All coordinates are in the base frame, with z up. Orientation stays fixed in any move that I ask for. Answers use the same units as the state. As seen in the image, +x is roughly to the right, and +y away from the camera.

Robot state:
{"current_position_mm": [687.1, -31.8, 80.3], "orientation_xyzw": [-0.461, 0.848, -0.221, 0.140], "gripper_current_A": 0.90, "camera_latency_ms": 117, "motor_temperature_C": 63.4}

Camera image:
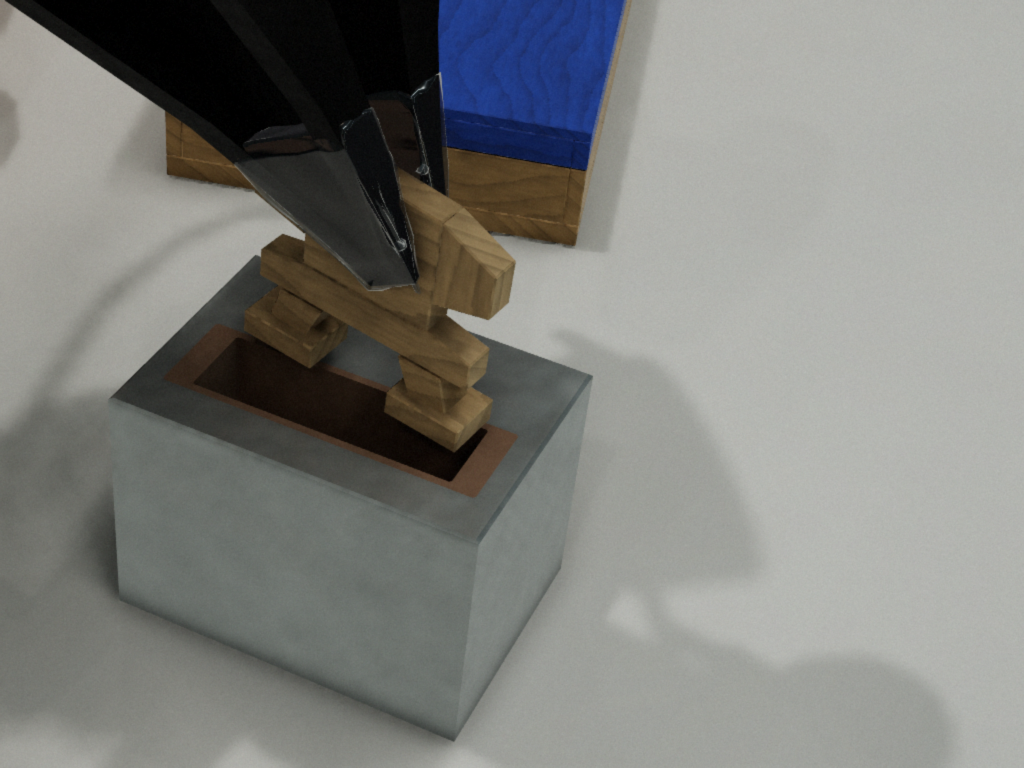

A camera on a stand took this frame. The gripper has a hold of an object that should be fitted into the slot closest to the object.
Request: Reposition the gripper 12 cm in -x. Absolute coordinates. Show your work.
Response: Now at [687.1, -31.8, 80.3]
Move by [-120.0, 0.0, 0.0]
x: 687.1 - 120.0 = 567.1
y: -31.8 + 0.0 = -31.8
z: 80.3 + 0.0 = 80.3
Answer: [567.1, -31.8, 80.3]
